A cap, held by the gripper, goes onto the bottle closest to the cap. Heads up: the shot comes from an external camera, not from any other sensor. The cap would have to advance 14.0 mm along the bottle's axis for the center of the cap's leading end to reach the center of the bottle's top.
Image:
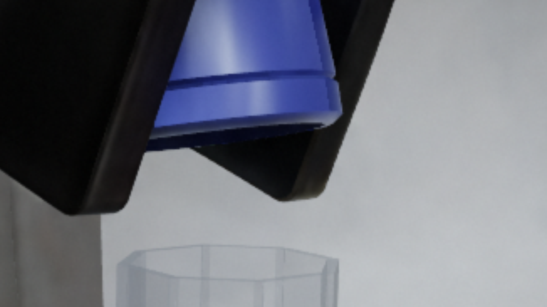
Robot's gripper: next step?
Swing the cap's top 8° to the right and 8° nearer to the camera, pivoting on its bottom. Move the cap 3.3 mm to the right. Then push it straight on.
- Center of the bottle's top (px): (231, 261)
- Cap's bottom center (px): (204, 139)
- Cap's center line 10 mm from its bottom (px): (194, 51)
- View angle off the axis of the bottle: 81°
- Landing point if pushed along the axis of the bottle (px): (202, 262)
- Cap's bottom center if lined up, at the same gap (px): (234, 139)
